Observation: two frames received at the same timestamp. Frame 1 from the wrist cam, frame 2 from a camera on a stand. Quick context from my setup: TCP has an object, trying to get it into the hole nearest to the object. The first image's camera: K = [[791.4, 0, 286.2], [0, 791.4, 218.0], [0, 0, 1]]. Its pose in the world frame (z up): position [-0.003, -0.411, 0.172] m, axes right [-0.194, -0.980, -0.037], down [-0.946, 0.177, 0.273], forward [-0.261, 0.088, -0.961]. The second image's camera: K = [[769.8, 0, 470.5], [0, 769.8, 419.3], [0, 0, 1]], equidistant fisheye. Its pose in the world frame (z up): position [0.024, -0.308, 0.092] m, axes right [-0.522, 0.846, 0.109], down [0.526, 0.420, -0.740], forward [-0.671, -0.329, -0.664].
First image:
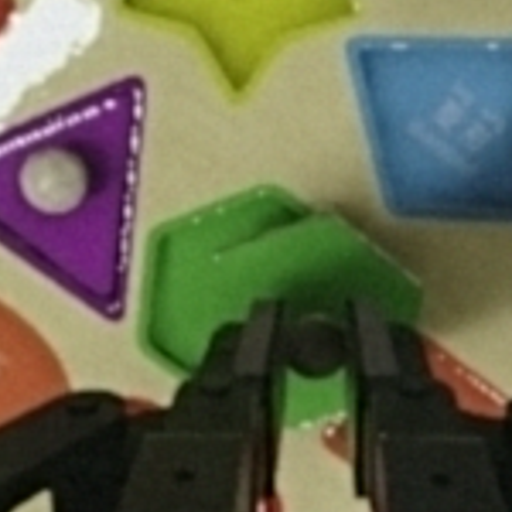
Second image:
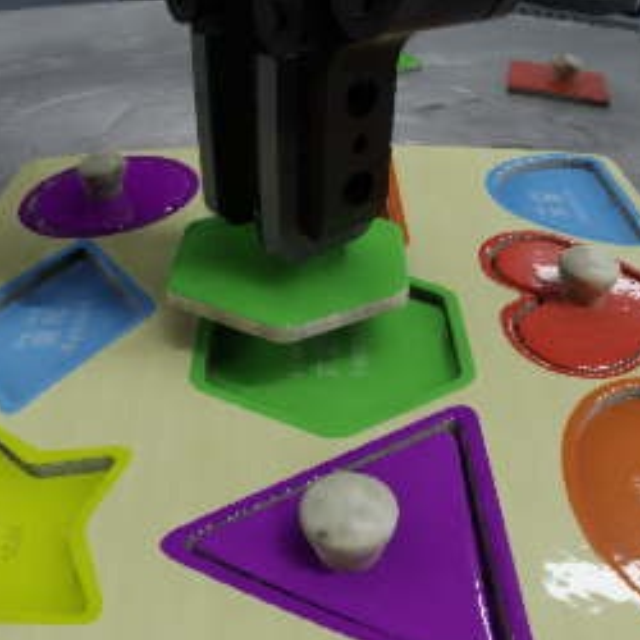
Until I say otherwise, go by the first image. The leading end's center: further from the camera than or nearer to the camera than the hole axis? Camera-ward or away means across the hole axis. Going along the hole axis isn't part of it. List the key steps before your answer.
The first image: leading end at (308, 322), hole at (254, 306)
The second image: leading end at (290, 267), hole at (331, 333)
Let g be the gap along the axis, d the offset away from the first image's camera, and s the offset to the right in the first image
s ≈ 12.3 mm
In the first image it looks 1.0 mm out along the axis: 0.38 g + 0.92 d - 0.08 s = 1.0
In the second image it looks 12.7 mm out along the axis: 0.81 g + 0.32 d + 0.49 s = 12.7
Solving: g = 8.8 mm, d = -1.5 mm
So: Nearer
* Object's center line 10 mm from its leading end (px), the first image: (308, 342)
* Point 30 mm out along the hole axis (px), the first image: (242, 366)
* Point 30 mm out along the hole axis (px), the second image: (332, 189)
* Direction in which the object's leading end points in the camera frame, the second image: [-0.12, 0.75, 0.66]
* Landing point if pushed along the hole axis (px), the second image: (291, 305)
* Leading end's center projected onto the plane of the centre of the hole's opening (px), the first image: (309, 306)
